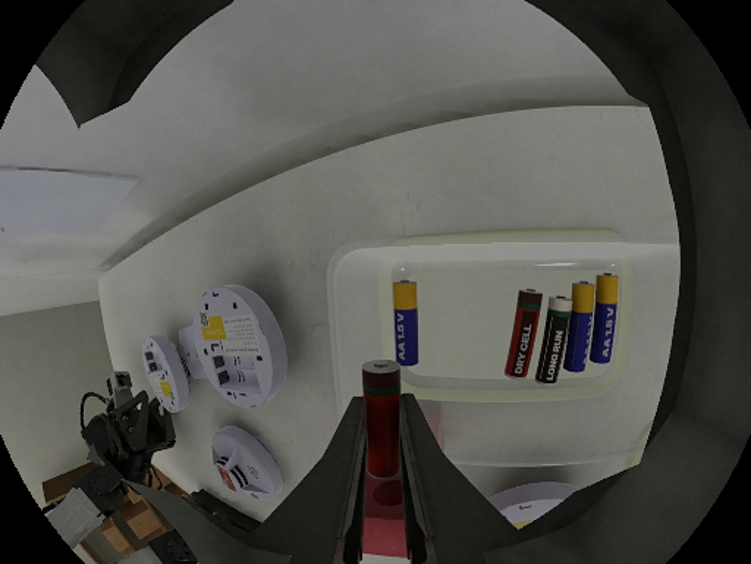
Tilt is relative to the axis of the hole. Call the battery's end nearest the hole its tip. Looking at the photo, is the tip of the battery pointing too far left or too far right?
It's pointing too far left.

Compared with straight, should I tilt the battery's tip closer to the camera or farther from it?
Closer to the camera.

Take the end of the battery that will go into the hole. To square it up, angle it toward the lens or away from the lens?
Toward the lens

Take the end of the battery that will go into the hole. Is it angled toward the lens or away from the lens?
Away from the lens

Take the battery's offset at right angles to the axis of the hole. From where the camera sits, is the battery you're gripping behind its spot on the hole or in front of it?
Behind

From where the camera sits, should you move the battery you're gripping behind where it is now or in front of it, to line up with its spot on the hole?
In front

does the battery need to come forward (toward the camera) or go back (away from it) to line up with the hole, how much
forward, 3.4 mm

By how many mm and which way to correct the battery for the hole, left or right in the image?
1.3 mm right
